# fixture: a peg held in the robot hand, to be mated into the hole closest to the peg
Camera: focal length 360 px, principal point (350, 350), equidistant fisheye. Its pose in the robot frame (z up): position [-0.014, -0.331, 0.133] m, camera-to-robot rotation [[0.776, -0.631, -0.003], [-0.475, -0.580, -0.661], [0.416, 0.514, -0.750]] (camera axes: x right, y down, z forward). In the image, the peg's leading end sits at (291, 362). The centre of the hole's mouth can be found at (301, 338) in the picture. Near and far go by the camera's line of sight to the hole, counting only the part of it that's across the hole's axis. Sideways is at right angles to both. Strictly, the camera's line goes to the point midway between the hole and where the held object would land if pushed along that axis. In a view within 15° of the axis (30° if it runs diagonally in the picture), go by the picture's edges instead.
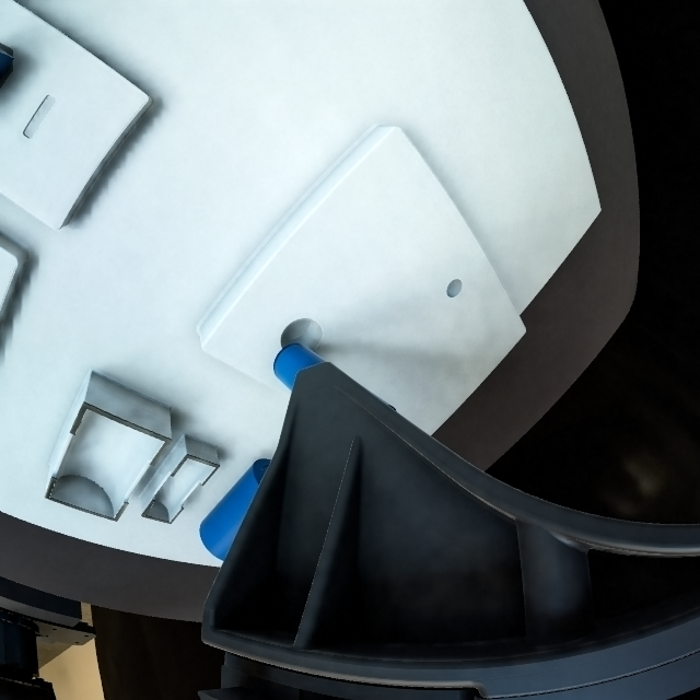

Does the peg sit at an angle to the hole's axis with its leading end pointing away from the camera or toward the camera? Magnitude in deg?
2° away

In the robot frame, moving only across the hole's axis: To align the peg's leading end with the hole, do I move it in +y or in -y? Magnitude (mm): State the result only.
0.3 mm +y

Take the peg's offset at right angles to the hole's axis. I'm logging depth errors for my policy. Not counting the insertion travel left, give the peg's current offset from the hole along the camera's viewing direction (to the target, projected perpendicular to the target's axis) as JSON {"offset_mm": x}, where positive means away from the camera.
{"offset_mm": 1.9}

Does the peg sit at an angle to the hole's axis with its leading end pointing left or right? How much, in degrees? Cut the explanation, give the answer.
14° left

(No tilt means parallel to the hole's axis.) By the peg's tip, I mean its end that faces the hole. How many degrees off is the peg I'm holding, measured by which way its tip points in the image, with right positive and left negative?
-14°

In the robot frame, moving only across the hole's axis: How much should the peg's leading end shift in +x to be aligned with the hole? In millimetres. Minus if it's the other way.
8.2

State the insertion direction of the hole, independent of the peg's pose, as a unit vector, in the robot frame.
[0.00, 0.00, -1.00]

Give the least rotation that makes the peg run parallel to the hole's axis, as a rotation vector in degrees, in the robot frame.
[0, -14, 0]

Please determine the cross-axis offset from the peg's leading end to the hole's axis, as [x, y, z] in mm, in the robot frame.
[8.2, 0.3, 0.0]

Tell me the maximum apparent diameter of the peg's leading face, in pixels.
42

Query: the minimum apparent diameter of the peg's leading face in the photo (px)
34

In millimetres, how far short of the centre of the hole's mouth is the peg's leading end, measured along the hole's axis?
7.6 mm

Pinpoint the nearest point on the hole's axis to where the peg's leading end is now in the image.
(308, 348)

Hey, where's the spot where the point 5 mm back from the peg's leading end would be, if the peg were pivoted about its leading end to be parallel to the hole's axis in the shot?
(295, 370)

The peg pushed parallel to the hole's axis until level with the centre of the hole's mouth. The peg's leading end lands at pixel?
(286, 352)
